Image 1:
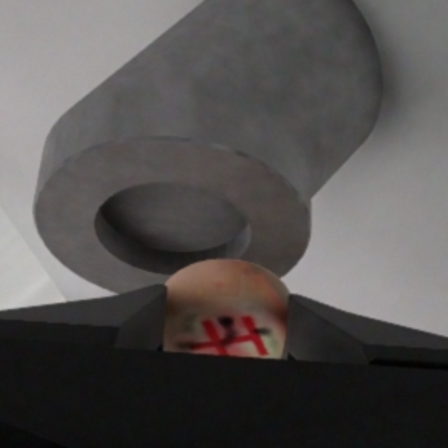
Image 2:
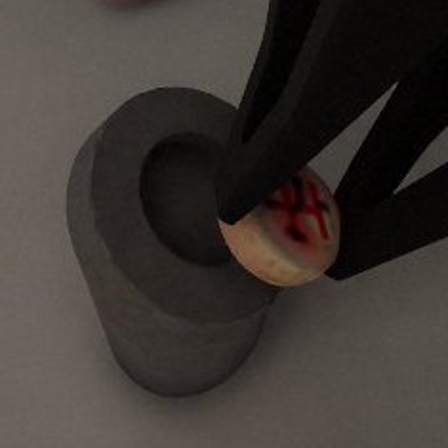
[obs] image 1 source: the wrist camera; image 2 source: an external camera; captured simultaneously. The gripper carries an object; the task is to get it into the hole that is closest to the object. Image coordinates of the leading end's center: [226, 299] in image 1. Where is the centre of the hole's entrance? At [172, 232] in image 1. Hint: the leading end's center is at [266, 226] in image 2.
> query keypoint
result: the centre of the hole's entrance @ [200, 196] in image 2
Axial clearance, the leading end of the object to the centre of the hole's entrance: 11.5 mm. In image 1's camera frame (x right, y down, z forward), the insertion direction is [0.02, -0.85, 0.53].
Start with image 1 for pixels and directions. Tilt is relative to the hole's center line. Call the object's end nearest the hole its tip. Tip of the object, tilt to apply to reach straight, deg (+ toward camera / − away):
7°
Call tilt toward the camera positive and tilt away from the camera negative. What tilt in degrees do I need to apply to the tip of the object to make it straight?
+7°
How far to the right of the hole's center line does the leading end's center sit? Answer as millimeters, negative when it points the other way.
+11.4
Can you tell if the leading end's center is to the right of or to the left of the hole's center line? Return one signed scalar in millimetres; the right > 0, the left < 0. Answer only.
+11.4
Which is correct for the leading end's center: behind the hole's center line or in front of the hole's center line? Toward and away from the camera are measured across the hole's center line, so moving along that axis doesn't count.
behind
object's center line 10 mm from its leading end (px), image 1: [224, 339]
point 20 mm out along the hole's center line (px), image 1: [165, 318]
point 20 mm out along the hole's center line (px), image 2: [247, 167]
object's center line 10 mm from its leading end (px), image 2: [294, 207]
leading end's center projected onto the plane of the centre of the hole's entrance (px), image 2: [237, 240]
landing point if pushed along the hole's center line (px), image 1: [228, 251]
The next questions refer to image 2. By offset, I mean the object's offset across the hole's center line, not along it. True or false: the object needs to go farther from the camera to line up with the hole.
False
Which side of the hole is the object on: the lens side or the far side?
the far side
